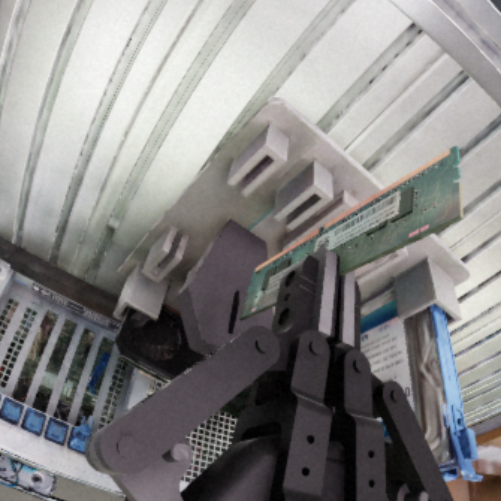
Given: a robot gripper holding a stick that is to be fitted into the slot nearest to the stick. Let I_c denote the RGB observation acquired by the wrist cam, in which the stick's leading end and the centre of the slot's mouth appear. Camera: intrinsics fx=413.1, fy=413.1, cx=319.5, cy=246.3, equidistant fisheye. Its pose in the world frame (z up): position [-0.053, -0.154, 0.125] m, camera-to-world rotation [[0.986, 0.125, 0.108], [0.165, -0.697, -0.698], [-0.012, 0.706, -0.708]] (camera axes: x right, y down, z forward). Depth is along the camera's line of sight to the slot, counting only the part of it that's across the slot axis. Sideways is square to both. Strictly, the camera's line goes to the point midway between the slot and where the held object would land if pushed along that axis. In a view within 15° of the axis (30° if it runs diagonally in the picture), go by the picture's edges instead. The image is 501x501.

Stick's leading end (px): (247, 294)
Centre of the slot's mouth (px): (234, 311)
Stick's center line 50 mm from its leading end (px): (302, 264)
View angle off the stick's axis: 32.4°
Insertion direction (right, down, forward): [-0.70, 0.50, 0.51]
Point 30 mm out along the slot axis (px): (266, 288)
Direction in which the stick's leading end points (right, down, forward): [-0.61, 0.34, 0.71]
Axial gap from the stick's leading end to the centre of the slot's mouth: 25.9 mm
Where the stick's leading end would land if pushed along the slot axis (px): (220, 313)
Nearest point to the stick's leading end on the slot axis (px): (261, 292)
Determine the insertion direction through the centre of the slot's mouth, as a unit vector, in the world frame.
[-0.57, -0.82, 0.00]
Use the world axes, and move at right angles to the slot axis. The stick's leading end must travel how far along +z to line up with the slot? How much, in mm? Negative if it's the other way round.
-6.5
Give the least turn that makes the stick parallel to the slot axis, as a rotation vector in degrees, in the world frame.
[-12, 8, -5]
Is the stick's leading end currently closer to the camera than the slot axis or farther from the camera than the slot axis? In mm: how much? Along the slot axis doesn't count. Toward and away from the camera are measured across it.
Closer, 10.3 mm
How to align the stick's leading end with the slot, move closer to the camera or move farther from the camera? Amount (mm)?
Farther, 10.3 mm
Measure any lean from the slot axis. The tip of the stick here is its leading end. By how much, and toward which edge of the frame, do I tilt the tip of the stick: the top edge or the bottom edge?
4.2° toward the bottom edge
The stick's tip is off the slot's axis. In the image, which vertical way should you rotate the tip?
Down
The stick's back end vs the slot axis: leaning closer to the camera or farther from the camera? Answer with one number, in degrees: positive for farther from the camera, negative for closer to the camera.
-15.0
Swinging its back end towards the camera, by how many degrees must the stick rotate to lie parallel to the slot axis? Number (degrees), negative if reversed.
-15.0
